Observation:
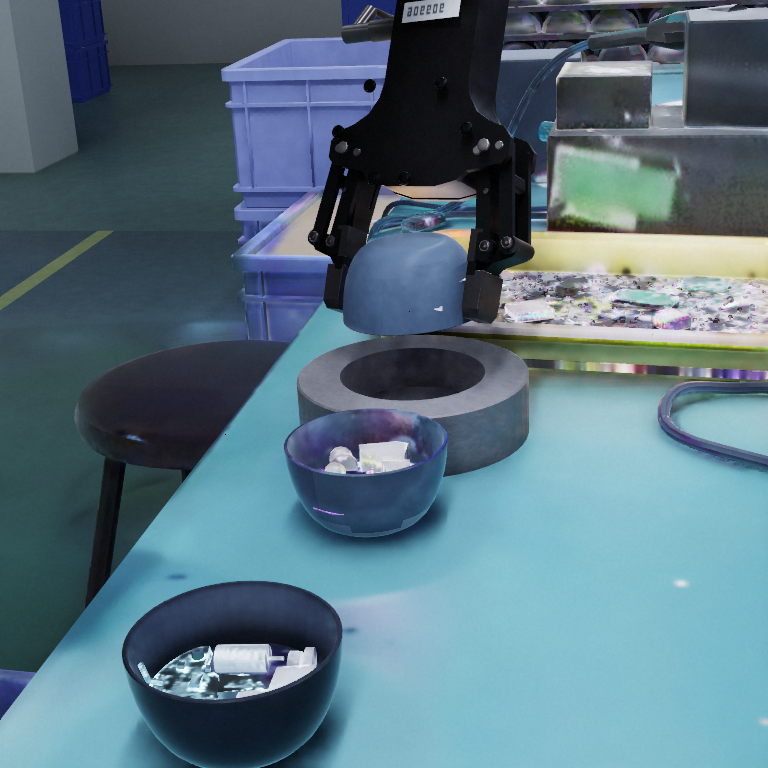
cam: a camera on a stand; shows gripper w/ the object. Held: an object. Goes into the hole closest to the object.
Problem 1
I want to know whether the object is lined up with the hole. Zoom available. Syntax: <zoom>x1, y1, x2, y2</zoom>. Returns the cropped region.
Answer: <zoom>200, 140, 480, 420</zoom>
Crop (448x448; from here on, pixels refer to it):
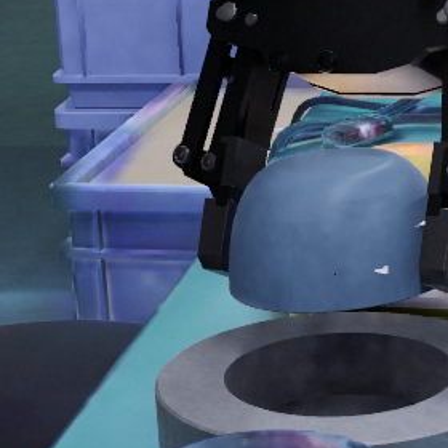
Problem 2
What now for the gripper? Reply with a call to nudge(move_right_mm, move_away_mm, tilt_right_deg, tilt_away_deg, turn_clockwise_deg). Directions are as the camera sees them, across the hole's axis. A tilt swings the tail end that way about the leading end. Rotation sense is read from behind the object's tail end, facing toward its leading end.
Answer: nudge(-1.8, -3.5, 4, -2, 0)
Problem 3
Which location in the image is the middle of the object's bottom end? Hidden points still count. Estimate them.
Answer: (342, 277)
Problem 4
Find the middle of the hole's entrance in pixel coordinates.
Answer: (339, 372)
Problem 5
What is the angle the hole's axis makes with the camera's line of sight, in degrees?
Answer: 69°
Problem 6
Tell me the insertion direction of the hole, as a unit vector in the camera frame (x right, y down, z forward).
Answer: [0.05, 0.93, 0.37]
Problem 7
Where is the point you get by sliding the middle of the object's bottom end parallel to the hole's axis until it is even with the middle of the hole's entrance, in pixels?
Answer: (346, 367)
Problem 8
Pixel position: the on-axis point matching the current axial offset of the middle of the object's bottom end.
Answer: (336, 282)
